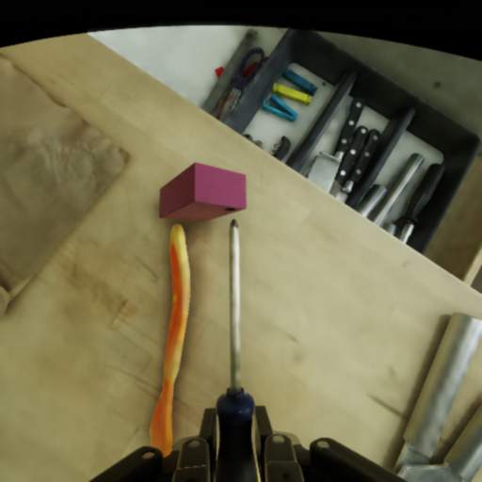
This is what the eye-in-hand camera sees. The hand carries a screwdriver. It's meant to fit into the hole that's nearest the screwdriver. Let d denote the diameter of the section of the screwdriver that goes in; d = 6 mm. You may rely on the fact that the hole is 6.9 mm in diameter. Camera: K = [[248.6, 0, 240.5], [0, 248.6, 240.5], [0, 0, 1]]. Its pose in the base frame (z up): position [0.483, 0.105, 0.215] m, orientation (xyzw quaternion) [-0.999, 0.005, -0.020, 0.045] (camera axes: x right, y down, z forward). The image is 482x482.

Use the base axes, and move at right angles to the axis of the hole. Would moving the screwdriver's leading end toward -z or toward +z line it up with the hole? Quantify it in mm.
Unclear from this view: probably between 6.0 mm -z and 7.0 mm +z. I'd look again from closer, or from another side.
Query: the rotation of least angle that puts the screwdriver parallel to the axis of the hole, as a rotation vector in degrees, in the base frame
[0, 0, 0]
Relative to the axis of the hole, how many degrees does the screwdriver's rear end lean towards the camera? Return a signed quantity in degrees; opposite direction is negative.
0
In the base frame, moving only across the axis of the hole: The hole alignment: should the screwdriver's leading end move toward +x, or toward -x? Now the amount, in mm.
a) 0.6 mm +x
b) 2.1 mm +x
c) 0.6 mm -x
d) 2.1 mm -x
d
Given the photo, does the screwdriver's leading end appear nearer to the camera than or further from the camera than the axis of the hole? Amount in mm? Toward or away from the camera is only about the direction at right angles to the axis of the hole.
Unclear from this view: probably between 12.0 mm nearer and 0.0 mm. A closer look or another angle would help.
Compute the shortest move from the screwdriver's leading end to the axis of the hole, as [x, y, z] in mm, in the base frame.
[-2.1, 0.0, -2.3]
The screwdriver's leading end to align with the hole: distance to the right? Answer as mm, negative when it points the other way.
-2.1
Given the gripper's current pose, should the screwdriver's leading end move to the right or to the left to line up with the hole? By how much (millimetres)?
Left, 2.1 mm
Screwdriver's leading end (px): (233, 219)
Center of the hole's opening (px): (230, 209)
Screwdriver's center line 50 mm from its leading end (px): (234, 303)
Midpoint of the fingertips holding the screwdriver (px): (235, 425)
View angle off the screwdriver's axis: 80°
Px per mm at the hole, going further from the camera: 0.4
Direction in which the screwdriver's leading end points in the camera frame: [-0.01, -1.00, 0.09]
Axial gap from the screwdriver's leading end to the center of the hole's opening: 6.5 mm
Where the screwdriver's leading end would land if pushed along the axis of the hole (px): (233, 208)
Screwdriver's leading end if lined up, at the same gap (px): (230, 219)
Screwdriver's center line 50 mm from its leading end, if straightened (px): (234, 303)
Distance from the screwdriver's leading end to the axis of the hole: 3.1 mm
